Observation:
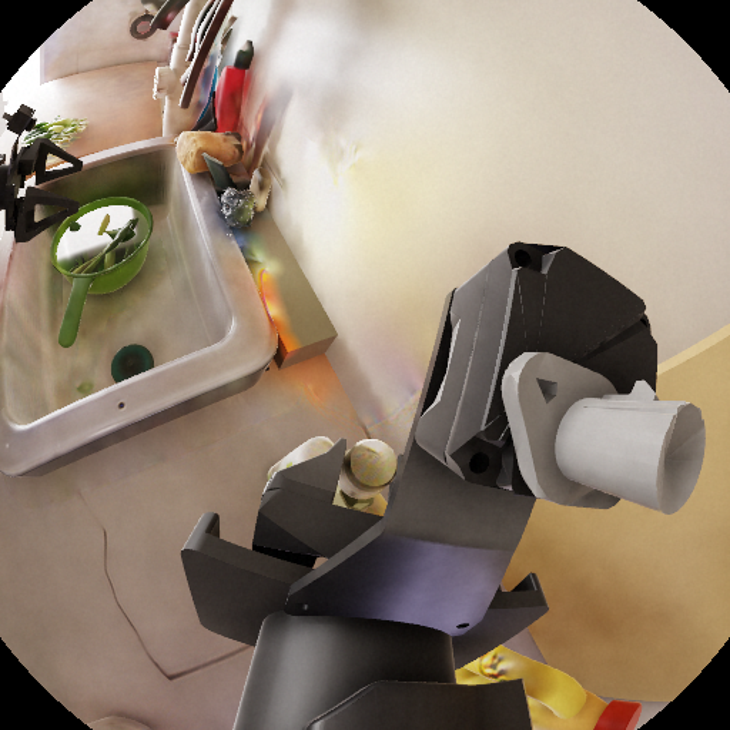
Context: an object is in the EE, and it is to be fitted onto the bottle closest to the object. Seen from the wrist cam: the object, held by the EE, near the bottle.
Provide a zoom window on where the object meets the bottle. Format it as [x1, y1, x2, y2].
[270, 420, 420, 570]
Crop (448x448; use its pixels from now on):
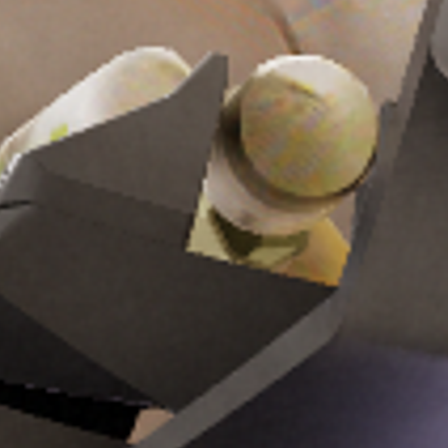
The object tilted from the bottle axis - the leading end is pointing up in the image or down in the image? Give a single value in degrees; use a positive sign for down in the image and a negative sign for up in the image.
7
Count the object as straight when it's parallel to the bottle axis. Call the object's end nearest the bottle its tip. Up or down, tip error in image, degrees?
Down 7°
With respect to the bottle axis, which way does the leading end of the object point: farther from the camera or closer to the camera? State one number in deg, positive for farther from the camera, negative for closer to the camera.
10
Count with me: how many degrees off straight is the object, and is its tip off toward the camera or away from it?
10 degrees, away from the camera.
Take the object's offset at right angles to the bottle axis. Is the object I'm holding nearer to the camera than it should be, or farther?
It's nearer than it should be.
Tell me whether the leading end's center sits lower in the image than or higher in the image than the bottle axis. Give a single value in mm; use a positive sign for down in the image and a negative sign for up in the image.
-10.4
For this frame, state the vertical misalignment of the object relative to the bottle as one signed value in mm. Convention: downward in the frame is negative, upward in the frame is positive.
+10.4 mm
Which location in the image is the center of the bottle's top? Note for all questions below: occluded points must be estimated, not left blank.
(263, 212)
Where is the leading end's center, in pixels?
(273, 157)
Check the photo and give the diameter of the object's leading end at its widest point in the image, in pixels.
158
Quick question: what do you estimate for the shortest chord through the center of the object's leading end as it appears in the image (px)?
150
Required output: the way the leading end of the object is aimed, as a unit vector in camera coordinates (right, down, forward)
[-0.23, 0.50, 0.83]
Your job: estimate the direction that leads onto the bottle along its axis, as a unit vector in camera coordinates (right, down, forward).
[-0.42, 0.41, 0.81]
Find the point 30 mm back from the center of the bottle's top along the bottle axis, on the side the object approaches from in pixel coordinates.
(332, 202)
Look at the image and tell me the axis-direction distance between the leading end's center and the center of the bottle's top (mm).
16.5
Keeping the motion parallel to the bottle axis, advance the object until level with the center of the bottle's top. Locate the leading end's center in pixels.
(239, 166)
